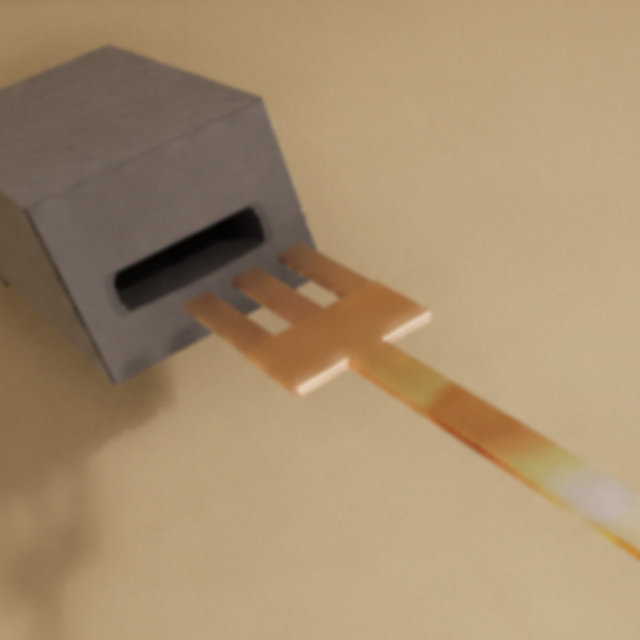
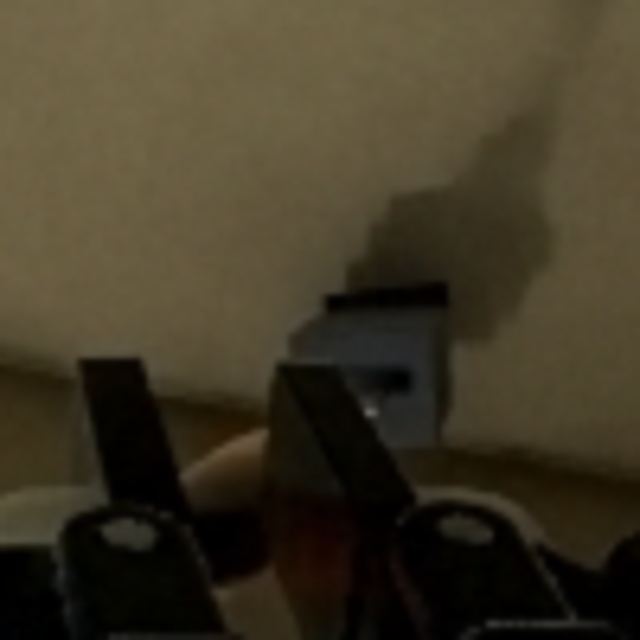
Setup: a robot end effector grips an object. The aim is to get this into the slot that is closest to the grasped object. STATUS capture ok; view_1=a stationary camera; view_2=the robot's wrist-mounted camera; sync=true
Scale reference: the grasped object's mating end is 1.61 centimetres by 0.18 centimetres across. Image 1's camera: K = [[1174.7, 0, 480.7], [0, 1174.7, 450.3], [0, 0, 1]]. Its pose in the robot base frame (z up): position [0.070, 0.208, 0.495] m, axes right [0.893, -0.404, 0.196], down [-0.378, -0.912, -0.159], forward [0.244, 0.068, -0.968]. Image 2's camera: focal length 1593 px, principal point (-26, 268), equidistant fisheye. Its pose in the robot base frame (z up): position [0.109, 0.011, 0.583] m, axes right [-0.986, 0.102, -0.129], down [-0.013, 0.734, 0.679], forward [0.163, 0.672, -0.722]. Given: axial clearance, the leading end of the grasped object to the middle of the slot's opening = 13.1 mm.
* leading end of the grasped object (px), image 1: (243, 275)
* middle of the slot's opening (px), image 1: (191, 259)
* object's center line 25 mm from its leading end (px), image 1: (356, 342)
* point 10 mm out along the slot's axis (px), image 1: (225, 281)
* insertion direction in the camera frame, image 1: [-0.57, -0.37, 0.74]
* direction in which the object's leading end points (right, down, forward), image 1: [-0.58, -0.36, 0.73]
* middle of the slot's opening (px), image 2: (364, 380)
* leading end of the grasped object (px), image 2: (351, 394)
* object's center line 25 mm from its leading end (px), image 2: (333, 413)
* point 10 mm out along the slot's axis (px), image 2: (359, 387)
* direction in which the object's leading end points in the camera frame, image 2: [0.36, -0.06, 0.93]
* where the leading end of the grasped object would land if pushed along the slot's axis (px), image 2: (358, 385)
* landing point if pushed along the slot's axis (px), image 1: (197, 247)

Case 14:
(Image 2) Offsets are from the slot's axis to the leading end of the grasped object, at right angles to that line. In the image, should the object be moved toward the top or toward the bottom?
Top

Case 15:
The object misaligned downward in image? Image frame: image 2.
Yes

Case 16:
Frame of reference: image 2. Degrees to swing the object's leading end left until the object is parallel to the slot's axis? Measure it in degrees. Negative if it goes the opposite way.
1

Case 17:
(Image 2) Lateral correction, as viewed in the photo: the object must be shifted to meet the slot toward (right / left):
Right

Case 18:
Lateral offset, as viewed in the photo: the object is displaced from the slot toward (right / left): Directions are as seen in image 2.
Left

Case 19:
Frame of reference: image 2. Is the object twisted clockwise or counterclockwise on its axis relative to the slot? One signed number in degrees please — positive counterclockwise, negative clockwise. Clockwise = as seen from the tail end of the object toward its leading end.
0

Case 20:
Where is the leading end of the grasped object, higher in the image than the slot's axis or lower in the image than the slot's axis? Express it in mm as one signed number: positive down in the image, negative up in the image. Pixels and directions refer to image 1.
-1.3

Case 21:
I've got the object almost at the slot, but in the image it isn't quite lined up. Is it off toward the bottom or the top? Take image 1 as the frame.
top
